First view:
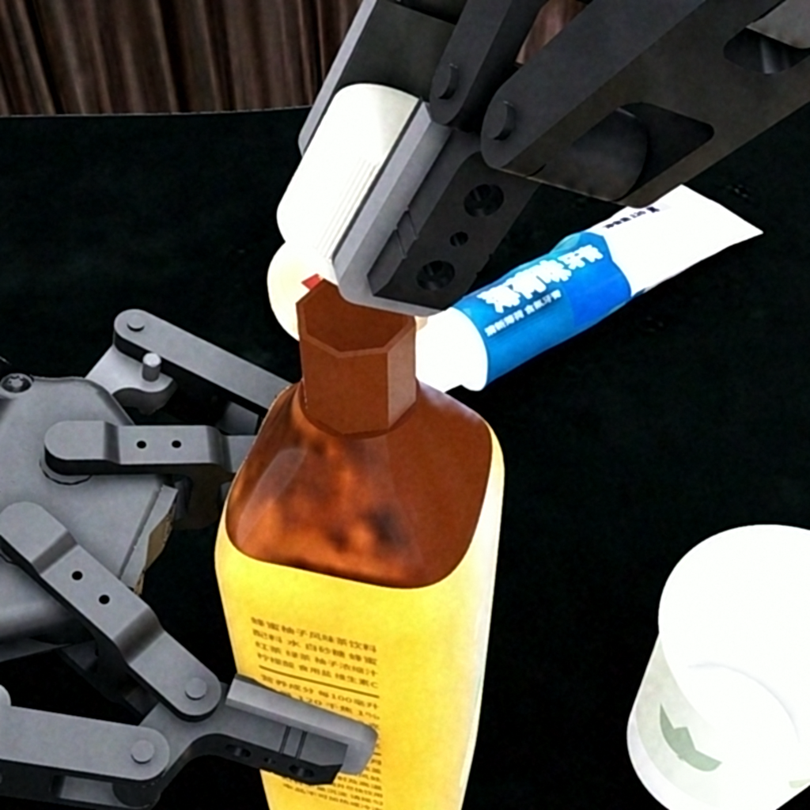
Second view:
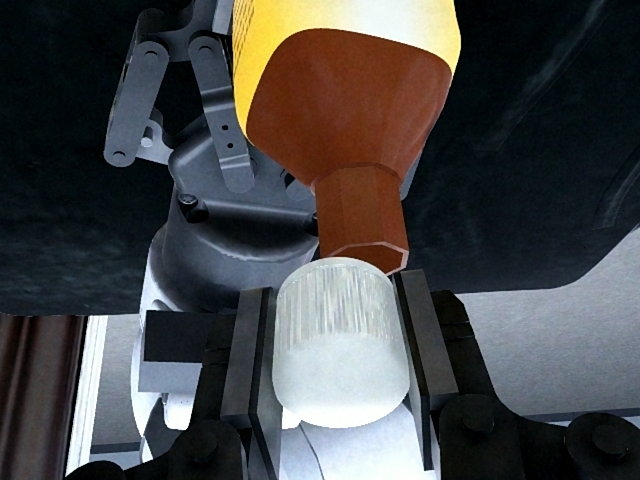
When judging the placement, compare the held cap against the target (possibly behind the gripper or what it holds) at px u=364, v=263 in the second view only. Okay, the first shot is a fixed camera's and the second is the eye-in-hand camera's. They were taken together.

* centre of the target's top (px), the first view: (355, 313)
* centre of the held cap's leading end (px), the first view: (349, 242)
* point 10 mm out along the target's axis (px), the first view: (353, 273)
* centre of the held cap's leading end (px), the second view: (336, 304)
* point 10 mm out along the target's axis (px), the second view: (368, 300)
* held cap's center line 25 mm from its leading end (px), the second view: (342, 384)
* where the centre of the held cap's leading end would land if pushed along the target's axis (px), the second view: (333, 265)
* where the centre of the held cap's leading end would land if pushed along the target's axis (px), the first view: (352, 284)
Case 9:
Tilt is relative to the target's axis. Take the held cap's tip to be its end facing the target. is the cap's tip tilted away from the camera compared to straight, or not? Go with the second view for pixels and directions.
yes
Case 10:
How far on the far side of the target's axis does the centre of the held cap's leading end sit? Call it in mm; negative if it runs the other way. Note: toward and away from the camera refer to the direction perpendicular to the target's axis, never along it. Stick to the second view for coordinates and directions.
-0.7
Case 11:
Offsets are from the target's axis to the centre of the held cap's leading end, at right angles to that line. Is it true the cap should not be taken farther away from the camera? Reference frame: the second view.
No
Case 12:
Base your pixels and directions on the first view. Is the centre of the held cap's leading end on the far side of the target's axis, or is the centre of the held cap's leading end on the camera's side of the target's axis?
far side
